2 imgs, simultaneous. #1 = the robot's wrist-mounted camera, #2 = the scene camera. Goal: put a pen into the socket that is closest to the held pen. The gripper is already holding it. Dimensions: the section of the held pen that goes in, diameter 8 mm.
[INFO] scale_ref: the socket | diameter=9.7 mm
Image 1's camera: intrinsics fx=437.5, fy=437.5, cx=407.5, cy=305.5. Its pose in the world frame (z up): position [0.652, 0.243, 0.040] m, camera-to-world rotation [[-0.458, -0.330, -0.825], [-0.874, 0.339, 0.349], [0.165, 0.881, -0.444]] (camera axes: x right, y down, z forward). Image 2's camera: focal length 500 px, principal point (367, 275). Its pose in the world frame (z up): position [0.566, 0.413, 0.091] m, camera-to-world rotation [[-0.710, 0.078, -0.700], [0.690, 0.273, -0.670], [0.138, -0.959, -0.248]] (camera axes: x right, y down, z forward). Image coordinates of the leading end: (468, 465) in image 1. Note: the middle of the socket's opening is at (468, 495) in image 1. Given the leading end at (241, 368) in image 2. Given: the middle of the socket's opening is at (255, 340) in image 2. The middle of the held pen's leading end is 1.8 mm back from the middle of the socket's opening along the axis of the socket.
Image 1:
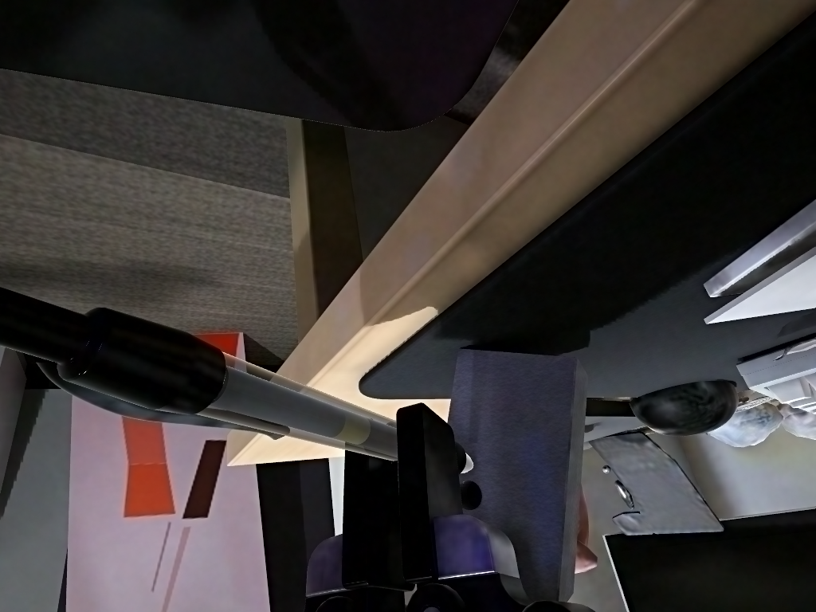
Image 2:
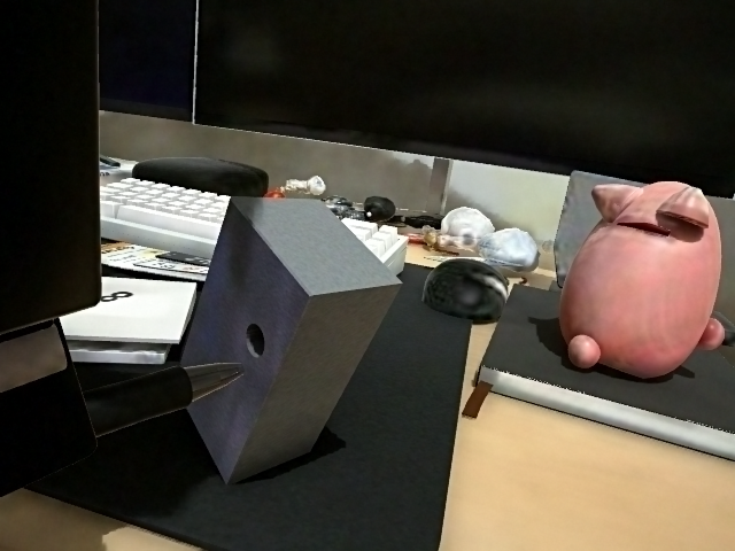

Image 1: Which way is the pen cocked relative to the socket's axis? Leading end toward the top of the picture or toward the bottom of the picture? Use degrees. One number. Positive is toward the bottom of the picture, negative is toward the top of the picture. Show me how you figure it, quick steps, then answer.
Leading end at (468, 465)
50 mm back along its center line: (405, 444)
If it were straight, that would be at (404, 459)
The difference has a component of 14.6 px toward the top of the picture
At about 3.93 px/mm, that's 14.6 / 3.93 = 3.7 mm
Its tail end leans asin(3.7 / 50) = 4° that way, so its leading end points toward the bottom of the picture
Answer: 4
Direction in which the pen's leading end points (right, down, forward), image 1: [0.45, 0.40, 0.80]
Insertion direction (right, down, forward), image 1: [0.46, 0.33, 0.83]
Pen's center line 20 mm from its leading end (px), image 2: (172, 388)
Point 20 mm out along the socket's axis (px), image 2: (187, 353)
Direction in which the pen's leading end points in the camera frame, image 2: [0.73, -0.14, 0.67]
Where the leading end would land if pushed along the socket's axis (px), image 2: (246, 367)
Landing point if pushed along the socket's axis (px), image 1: (470, 465)
